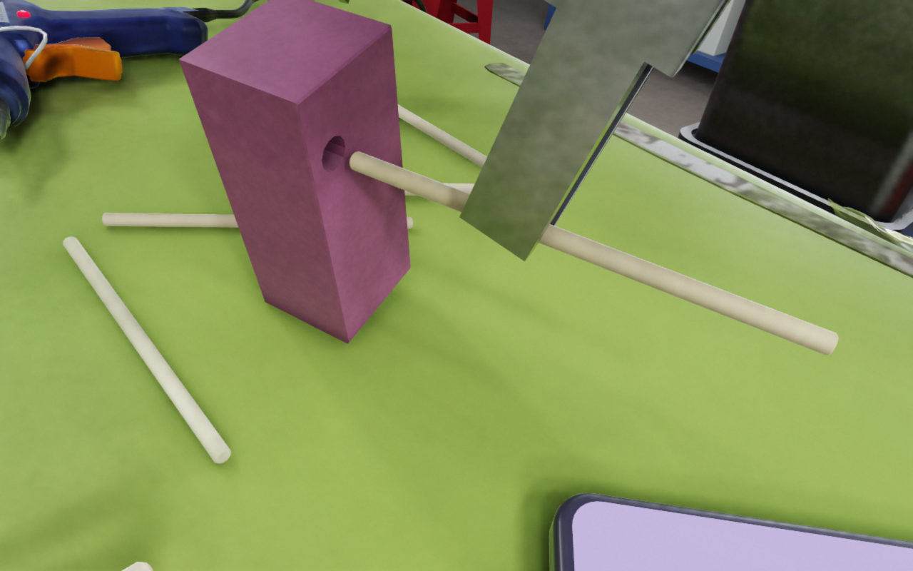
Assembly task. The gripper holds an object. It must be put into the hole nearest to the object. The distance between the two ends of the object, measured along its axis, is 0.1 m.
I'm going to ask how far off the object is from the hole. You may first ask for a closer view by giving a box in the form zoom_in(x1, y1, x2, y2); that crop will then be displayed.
zoom_in(290, 60, 490, 260)
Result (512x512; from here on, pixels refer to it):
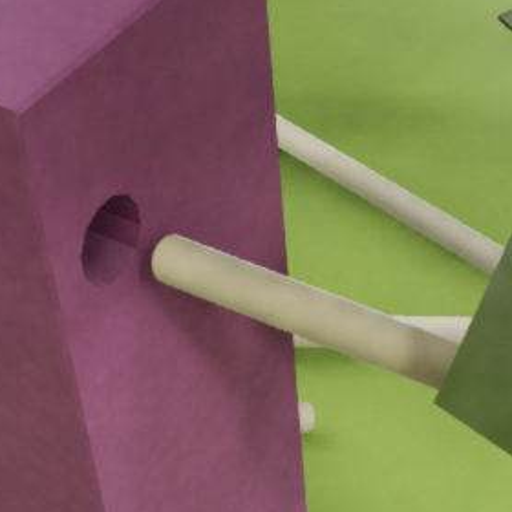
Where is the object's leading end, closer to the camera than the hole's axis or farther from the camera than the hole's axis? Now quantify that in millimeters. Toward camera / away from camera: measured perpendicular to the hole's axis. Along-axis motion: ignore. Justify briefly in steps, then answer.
Leading end at (162, 256), hole at (111, 241)
Gap along the axis ≈ 2.9 mm
Pushed straight in, it lands at (135, 245)
Its miss has a component of 23.5 px farther from the camera
Scale that way ≈ 6.46 px/mm
Offset = 23.5 / 6.46 = 3.6 mm
Answer: Farther, 3.6 mm
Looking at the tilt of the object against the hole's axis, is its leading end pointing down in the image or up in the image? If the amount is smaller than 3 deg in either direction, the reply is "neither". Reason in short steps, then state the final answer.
Leading end at (162, 256)
20 mm back along its center line: (367, 335)
If it were straight, that would be at (365, 336)
The difference has a component of 1.9 px up in the image
At about 12.44 px/mm, that's 1.9 / 12.44 = 0.2 mm
Its tail end leans asin(0.2 / 20) = 1° that way, so its leading end points down in the image
Answer: neither
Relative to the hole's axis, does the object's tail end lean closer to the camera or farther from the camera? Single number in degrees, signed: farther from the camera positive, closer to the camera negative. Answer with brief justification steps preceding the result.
If it were straight, the object would be seen about 59° from end-on
It's seen about 61° from end-on
Its tail end leans 61 - 59 = 2° farther from the camera, so its leading end points closer to the camera
Answer: 2
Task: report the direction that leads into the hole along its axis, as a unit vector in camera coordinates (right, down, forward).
[-0.87, -0.38, 0.32]
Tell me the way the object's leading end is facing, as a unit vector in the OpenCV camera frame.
[-0.88, -0.38, 0.30]
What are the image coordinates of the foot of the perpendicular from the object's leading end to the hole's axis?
(139, 252)
